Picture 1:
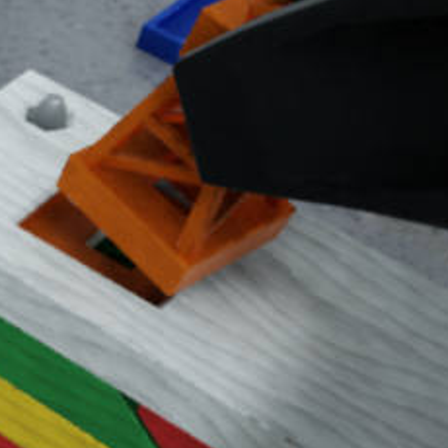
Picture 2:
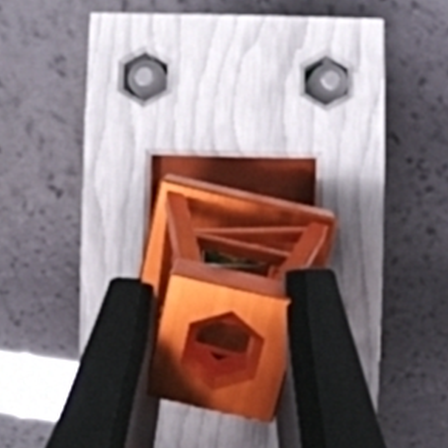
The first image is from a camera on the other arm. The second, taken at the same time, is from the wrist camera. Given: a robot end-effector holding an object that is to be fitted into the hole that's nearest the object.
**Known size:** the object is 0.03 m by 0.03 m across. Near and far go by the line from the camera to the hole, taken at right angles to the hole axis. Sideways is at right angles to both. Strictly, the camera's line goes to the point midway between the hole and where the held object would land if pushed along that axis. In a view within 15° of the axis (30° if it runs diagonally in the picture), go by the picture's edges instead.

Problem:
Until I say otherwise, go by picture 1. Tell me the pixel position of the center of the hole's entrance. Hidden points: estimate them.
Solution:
(129, 222)
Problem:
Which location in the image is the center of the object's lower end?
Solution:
(165, 213)
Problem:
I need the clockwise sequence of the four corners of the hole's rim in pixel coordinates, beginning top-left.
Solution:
(11, 220), (103, 147), (245, 224), (159, 306)
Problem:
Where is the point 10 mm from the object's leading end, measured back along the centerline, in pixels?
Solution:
(188, 173)
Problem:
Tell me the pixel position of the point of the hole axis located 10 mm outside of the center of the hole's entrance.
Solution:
(145, 179)
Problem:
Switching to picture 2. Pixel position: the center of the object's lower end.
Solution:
(230, 273)
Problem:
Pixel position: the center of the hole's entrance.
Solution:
(232, 239)
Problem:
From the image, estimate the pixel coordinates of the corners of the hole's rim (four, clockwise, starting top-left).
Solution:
(147, 150), (320, 154), (317, 326), (143, 322)
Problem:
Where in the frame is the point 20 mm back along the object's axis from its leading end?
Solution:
(227, 305)
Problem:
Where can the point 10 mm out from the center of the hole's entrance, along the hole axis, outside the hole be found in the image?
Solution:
(232, 243)
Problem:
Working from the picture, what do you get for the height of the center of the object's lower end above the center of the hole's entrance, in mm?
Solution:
5.7
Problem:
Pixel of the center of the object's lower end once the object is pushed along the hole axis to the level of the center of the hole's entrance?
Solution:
(230, 270)
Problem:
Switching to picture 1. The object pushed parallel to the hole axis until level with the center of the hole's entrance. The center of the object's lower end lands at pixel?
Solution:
(155, 237)
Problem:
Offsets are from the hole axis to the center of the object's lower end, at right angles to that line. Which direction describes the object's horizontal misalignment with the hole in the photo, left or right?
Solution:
Right
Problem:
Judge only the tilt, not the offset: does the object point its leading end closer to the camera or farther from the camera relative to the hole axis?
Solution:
Farther
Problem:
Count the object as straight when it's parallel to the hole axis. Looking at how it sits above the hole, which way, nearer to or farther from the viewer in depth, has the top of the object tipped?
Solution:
Toward the viewer
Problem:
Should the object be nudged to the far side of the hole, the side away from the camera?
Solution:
Yes
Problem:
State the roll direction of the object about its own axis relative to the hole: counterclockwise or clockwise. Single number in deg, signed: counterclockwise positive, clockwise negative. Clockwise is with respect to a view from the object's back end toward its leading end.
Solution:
-12
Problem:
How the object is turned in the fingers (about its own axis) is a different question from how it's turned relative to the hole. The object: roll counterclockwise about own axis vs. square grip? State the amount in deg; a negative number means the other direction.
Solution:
-12
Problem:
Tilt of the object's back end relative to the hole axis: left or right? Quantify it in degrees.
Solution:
7° right
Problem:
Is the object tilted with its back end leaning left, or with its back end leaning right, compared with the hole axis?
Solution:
Right
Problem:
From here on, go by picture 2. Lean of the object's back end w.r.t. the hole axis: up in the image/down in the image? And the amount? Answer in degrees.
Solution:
8° down
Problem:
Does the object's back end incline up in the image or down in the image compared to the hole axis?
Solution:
Down
